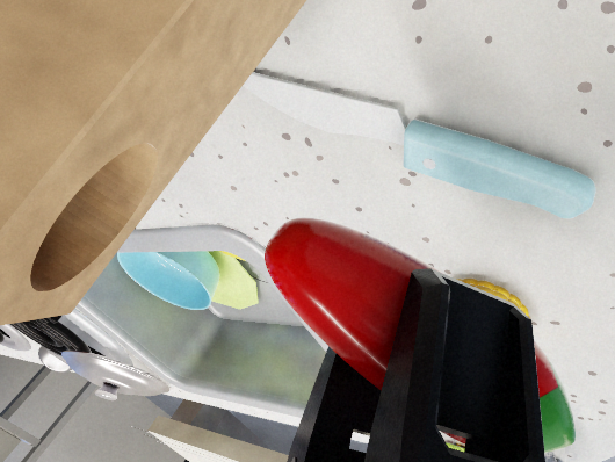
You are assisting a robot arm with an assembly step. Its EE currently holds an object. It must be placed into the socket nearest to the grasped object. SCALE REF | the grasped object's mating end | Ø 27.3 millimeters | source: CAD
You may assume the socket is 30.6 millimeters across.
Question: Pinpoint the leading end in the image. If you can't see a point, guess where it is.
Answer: (273, 234)
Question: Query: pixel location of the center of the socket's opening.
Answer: (100, 217)
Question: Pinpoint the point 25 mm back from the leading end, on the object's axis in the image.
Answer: (370, 301)
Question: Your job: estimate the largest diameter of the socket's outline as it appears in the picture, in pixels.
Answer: 186
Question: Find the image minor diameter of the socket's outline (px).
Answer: 58
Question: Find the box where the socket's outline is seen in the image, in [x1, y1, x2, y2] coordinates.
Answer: [30, 143, 157, 291]
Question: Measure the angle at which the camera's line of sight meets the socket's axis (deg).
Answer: 73
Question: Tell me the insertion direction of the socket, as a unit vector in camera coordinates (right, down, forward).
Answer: [-0.81, -0.56, -0.16]
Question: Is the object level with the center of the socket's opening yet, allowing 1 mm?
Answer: no
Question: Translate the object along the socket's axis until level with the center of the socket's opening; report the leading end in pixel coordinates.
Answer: (164, 161)
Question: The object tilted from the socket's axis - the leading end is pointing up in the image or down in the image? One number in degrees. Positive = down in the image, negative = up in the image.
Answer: -1
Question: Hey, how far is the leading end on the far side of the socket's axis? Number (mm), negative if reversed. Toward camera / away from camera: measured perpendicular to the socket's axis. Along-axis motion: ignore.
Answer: 10.4
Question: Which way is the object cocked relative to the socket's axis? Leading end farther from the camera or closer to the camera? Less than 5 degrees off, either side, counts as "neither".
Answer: closer
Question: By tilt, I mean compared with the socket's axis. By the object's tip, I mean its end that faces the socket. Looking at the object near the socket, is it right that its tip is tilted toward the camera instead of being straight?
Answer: Yes
